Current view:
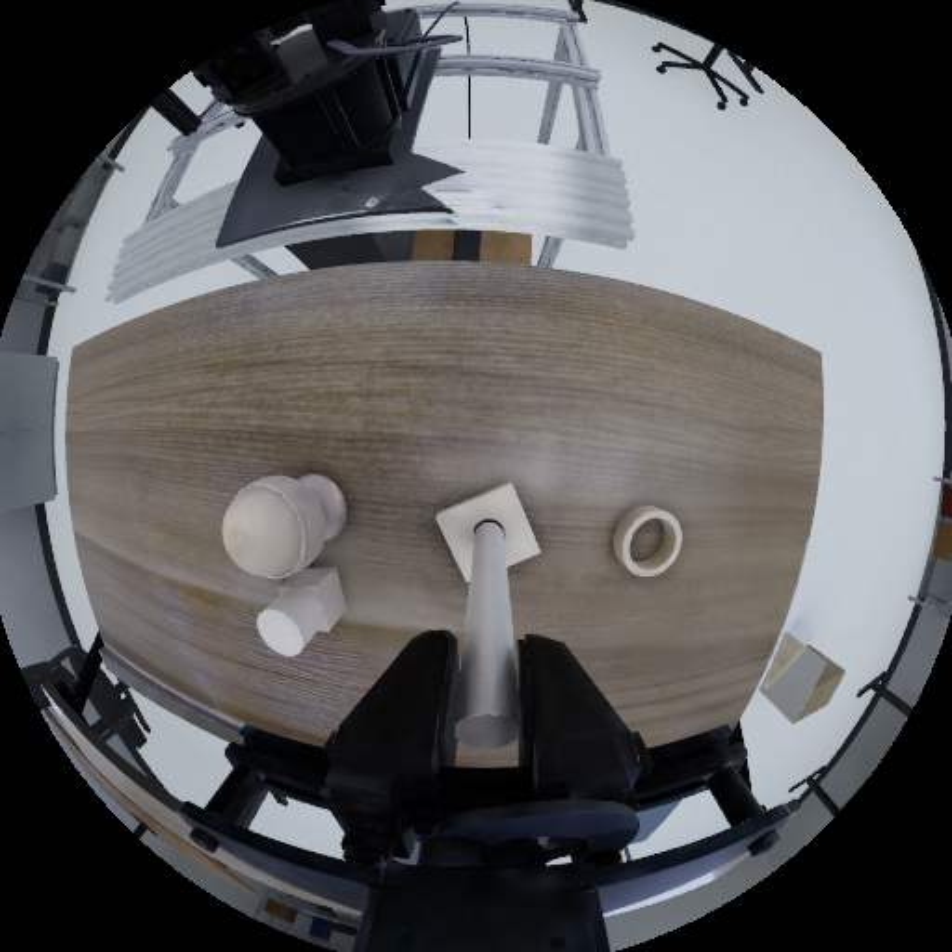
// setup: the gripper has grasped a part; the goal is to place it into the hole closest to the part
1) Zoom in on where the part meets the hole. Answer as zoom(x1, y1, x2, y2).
zoom(400, 430, 590, 620)
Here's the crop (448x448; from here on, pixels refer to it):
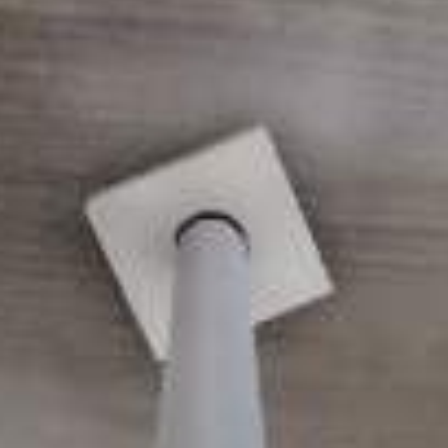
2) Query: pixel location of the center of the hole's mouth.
[210, 248]
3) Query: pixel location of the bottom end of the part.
[211, 250]
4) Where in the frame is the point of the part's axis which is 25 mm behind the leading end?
[212, 299]
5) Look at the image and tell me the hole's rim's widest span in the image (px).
75
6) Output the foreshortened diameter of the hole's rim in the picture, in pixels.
71
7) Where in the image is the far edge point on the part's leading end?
[213, 281]
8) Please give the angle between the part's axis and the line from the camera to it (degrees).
22
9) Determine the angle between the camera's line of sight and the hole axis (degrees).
17
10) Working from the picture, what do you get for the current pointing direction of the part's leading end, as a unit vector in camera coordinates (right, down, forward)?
[0.02, -0.21, 0.98]
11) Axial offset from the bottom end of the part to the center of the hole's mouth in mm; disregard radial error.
Hard to tell from this far: about 0 to 17 mm. A closer look would help.
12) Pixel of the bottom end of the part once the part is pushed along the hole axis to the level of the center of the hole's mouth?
[210, 239]
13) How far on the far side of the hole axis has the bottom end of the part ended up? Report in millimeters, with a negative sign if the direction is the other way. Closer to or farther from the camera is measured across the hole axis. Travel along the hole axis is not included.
-2.2
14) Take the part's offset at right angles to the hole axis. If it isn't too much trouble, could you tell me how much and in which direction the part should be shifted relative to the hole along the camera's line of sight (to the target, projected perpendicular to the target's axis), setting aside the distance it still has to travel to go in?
2.2 mm away from the camera
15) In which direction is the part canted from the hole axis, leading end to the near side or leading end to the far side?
near side
